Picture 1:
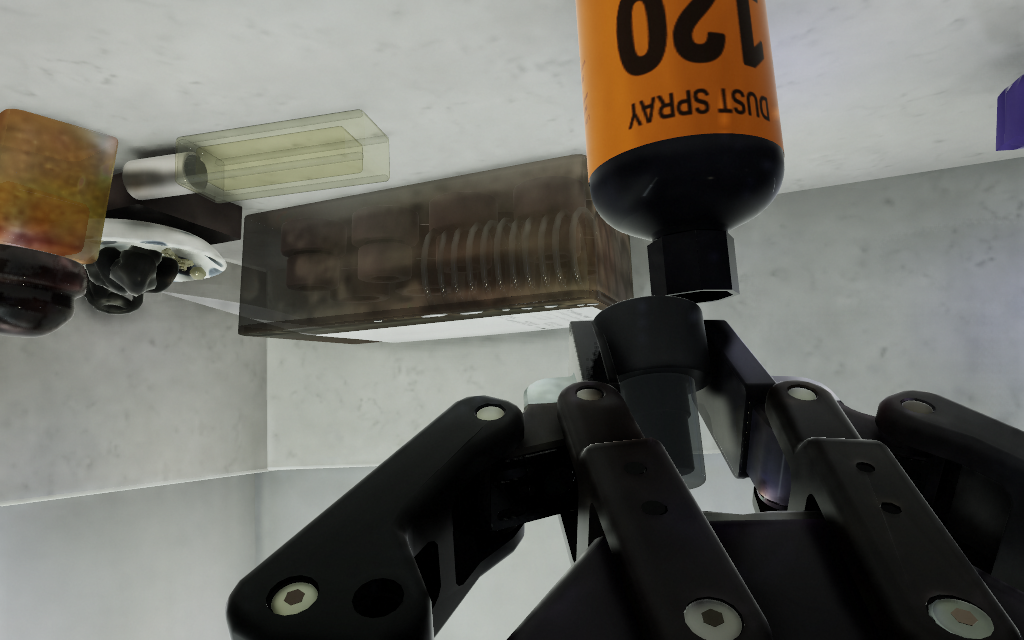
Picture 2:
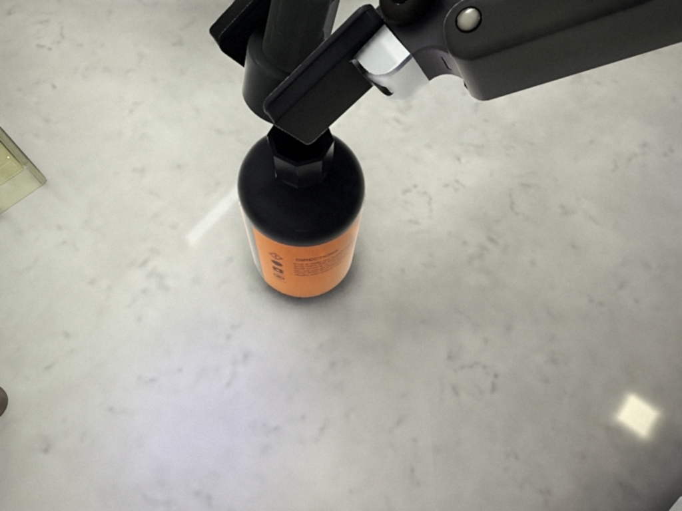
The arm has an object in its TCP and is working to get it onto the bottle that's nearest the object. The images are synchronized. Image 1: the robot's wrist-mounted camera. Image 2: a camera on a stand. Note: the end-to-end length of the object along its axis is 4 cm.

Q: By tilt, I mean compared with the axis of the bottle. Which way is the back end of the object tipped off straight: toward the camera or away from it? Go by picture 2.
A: The back end is tipped away from the camera.
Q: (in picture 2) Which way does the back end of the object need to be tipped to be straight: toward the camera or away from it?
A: The back end needs to be tipped toward the camera.
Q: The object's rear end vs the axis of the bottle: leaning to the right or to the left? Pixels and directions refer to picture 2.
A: Right
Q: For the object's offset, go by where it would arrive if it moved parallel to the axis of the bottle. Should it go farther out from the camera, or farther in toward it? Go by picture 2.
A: Farther in toward the camera, 11.8 mm.
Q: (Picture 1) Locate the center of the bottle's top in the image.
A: (695,297)
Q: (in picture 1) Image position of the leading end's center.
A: (646,318)
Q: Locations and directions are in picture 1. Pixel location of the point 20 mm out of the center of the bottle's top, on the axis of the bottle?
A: (703,379)
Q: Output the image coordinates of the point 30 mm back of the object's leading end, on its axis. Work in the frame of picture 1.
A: (661,440)
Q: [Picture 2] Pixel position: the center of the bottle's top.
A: (300,137)
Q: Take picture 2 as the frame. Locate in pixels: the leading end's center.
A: (283,97)
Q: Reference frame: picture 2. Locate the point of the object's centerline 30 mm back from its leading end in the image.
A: (303,12)
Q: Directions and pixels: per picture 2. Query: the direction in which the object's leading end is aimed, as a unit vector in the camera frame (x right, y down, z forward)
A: [-0.26, 0.49, 0.83]
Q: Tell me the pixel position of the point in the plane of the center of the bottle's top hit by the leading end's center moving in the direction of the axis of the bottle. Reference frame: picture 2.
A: (284,106)
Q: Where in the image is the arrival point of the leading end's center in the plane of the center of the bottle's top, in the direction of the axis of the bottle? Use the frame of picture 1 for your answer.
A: (644,299)
